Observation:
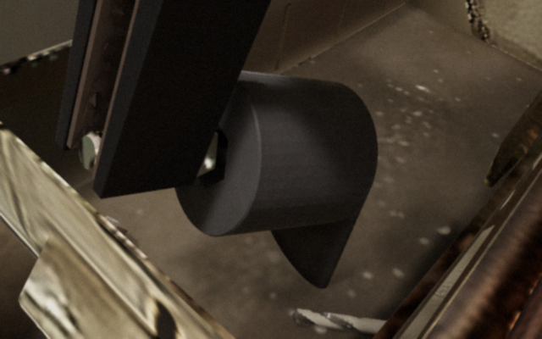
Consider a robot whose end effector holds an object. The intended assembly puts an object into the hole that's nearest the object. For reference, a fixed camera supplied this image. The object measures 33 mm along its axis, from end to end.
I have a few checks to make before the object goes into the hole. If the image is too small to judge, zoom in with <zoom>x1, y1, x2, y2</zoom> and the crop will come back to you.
<zoom>20, 20, 280, 280</zoom>
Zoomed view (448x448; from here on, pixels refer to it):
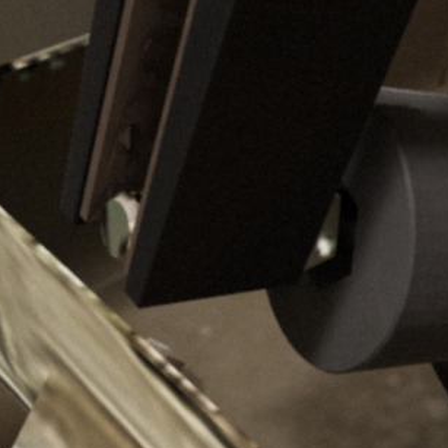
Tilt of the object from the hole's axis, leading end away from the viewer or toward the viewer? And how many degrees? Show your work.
If it were straight, the object would be seen about 59° from end-on
It's seen about 50° from end-on
Its rear end leans 59 - 50 = 9° toward the viewer, so its leading end points away from the viewer
Final answer: Away, 9°
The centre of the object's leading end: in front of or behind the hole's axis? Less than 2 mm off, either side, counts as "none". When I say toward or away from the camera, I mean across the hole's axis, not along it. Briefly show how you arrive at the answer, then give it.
Leading end at (308, 216), hole at (324, 228)
Gap along the axis ≈ 1.3 mm
Pushed straight in, it lands at (316, 216)
Its miss has a component of 8.4 px away from the viewer
Scale that way ≈ 3.25 px/mm
Offset = 8.4 / 3.25 = 2.6 mm
Final answer: Behind
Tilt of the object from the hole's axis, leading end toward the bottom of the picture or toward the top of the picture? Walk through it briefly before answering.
Leading end at (308, 216)
30 mm back along its center line: (138, 227)
If it were straight, that would be at (122, 215)
The difference has a component of 11.9 px toward the bottom of the picture
At about 7.26 px/mm, that's 11.9 / 7.26 = 1.6 mm
Its rear end leans asin(1.6 / 30) = 3° that way, so its leading end points toward the top of the picture
Final answer: Up
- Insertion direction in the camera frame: [0.78, -0.02, 0.62]
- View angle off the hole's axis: 58°
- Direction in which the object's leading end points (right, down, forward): [0.67, -0.08, 0.73]
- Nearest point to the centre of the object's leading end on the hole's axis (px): (317, 228)
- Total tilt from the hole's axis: 10°
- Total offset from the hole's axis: 3.2 mm
